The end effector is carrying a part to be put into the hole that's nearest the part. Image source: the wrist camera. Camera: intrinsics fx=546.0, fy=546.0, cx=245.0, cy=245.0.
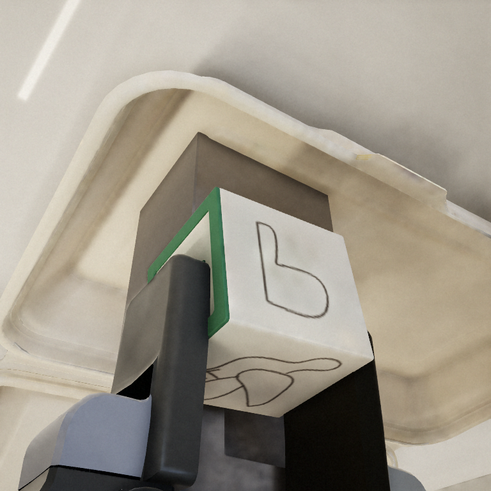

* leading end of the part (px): (212, 342)
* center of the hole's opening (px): (285, 401)
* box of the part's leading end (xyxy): [141, 269, 279, 419]
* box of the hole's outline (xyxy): [222, 324, 348, 481]
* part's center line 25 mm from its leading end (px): (278, 282)
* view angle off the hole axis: 44 degrees
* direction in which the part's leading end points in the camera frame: [-0.54, 0.56, 0.63]
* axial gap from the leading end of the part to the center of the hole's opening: 3.5 mm
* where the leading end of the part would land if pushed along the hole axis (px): (204, 349)
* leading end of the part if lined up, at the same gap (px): (294, 395)
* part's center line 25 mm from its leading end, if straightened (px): (280, 285)

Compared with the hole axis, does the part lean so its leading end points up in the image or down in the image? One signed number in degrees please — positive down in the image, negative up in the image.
1

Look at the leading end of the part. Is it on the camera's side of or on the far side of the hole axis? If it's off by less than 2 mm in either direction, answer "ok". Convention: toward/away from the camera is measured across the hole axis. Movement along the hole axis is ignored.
camera's side

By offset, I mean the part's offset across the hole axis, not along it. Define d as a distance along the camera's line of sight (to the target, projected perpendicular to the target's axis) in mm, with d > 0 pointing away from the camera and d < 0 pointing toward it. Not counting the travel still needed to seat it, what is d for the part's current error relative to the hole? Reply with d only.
-11.3

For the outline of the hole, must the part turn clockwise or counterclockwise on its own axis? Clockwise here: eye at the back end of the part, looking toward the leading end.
clockwise

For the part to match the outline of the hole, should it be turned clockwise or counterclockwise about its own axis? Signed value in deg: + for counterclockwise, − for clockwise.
-3

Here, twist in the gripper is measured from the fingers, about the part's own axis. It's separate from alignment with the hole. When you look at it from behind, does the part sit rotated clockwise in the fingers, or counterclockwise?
counterclockwise
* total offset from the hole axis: 22.6 mm
